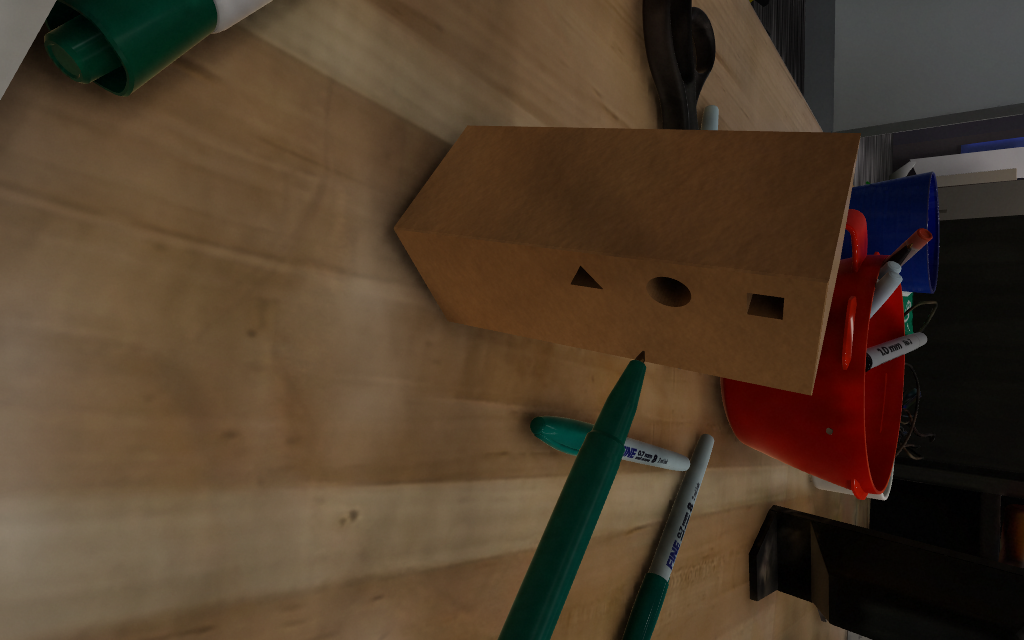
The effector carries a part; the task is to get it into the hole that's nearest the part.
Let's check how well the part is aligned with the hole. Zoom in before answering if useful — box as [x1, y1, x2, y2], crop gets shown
[490, 170, 790, 470]
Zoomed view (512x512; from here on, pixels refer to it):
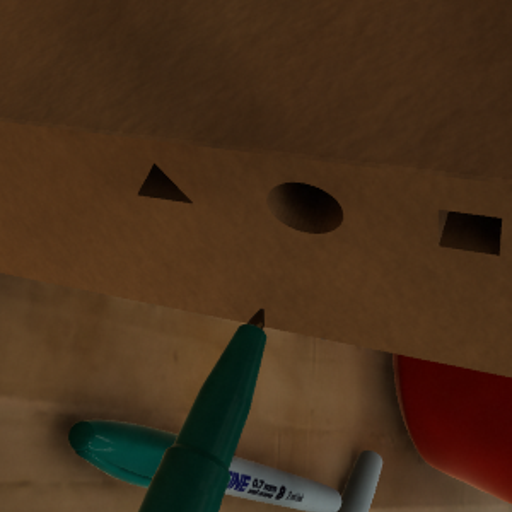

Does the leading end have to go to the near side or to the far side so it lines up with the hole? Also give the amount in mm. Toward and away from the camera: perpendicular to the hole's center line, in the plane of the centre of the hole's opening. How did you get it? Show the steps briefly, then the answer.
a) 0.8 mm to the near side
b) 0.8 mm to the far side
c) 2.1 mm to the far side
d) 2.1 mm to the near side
Leading end at (262, 309), hole at (304, 208)
Gap along the axis ≈ 15.3 mm
Pushed straight in, it lands at (298, 216)
Its miss has a component of 9.9 px to the far side
Scale that way ≈ 4.64 px/mm
Offset = 9.9 / 4.64 = 2.1 mm
So: d

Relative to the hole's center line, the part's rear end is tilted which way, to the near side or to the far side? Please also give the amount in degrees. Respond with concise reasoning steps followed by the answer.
If it were straight, the part would be seen about 59° from end-on
It's seen about 65° from end-on
Its rear end leans 65 - 59 = 6° to the far side, so its leading end points to the near side
So: 6° to the far side

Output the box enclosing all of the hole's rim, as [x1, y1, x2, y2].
[266, 182, 343, 233]

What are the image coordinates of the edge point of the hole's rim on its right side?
(342, 221)

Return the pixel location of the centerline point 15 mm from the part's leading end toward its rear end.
(218, 415)

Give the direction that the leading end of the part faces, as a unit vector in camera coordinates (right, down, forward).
[0.43, -0.82, 0.38]

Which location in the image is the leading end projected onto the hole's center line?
(268, 302)

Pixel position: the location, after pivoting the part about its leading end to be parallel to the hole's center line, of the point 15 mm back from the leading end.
(223, 411)
